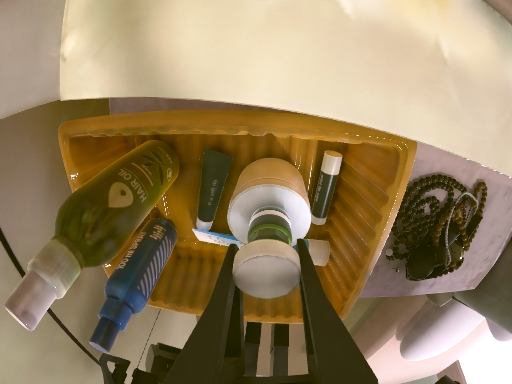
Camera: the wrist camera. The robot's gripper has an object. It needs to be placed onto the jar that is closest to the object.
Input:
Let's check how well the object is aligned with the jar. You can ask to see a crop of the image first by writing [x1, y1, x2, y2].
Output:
[160, 140, 340, 320]
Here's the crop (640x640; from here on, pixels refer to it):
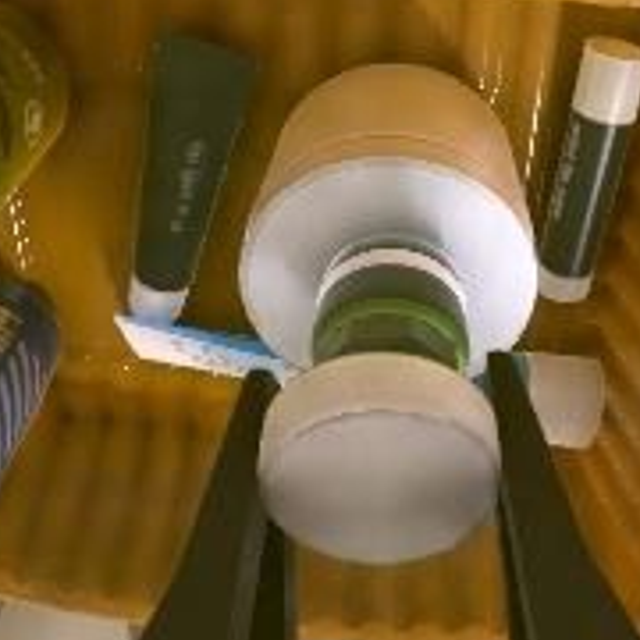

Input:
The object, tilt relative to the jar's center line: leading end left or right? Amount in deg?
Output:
2° left

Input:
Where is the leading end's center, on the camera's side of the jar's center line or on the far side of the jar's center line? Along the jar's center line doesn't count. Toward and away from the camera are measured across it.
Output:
camera's side

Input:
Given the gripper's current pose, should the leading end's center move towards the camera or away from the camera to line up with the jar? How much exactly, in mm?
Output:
16.5 mm away

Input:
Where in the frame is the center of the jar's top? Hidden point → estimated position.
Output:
(388, 393)

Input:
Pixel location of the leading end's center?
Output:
(380, 442)

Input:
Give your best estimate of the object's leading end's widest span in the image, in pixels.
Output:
234

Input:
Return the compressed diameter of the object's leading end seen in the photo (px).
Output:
171

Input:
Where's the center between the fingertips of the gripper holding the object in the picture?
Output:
(381, 374)

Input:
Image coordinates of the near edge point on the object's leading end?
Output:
(385, 348)

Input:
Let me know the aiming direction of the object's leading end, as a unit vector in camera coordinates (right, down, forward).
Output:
[0.04, -0.43, 0.90]

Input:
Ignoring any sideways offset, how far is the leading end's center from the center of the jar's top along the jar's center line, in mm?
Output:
28.2 mm

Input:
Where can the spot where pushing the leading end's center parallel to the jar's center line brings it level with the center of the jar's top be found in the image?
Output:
(388, 317)
